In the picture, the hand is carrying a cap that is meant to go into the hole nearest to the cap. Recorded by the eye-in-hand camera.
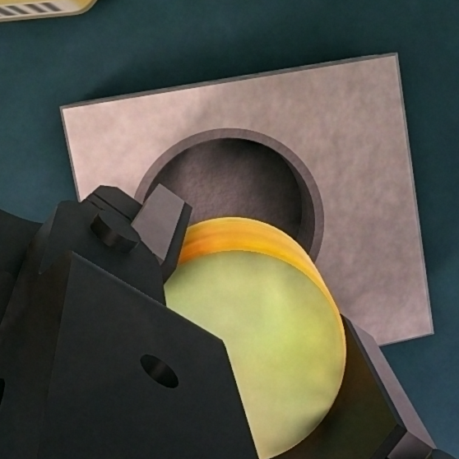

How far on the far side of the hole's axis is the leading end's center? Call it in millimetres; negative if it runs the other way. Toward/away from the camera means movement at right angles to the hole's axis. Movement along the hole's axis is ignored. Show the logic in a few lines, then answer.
Leading end at (230, 310), hole at (229, 225)
Gap along the axis ≈ 20.3 mm
Pushed straight in, it lands at (220, 274)
Its miss has a component of 42.8 px to the far side
Scale that way ≈ 4.87 px/mm
Offset = 42.8 / 4.87 = 8.8 mm
=> 8.8

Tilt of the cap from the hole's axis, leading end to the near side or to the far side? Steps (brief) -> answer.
Leading end at (230, 310)
20 mm back along its center line: (234, 359)
If it were straight, that would be at (244, 362)
The difference has a component of 5.5 px to the near side
At about 6.86 px/mm, that's 5.5 / 6.86 = 0.8 mm
Its rear end leans asin(0.8 / 20) = 2° that way, so its leading end points to the far side
=> Far side

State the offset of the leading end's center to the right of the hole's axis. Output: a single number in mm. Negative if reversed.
-4.7

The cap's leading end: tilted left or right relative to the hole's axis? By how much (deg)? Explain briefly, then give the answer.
Leading end at (230, 310)
20 mm back along its center line: (234, 359)
If it were straight, that would be at (244, 362)
The difference has a component of 9.0 px left
At about 7.35 px/mm, that's 9.0 / 7.35 = 1.2 mm
Its rear end leans asin(1.2 / 20) = 3° that way, so its leading end points right
=> Right, 3°
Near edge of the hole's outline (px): (200, 142)
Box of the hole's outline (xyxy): [139, 137, 314, 311]
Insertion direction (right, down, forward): [-0.16, -0.10, 0.98]
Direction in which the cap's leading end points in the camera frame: [-0.09, -0.08, 0.99]
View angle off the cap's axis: 19°
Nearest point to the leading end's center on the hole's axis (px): (240, 253)
